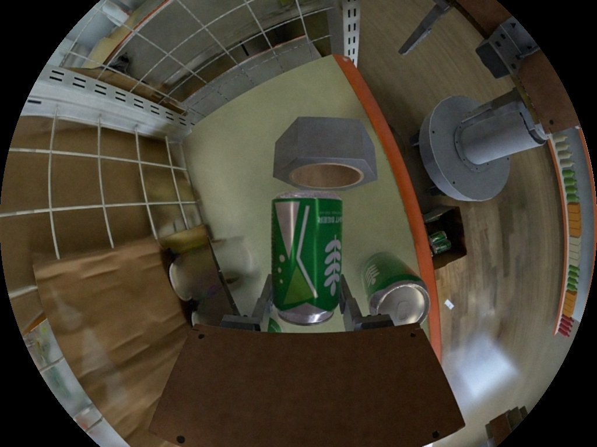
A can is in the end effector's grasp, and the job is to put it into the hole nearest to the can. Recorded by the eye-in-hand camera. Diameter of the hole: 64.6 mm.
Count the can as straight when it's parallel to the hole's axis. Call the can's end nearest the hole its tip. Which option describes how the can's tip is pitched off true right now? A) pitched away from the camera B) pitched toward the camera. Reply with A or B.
B

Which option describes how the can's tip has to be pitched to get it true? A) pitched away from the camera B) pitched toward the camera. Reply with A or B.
A

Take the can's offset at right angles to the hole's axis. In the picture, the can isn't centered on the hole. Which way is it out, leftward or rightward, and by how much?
Leftward, 17.7 mm

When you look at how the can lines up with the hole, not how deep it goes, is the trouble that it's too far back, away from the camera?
No
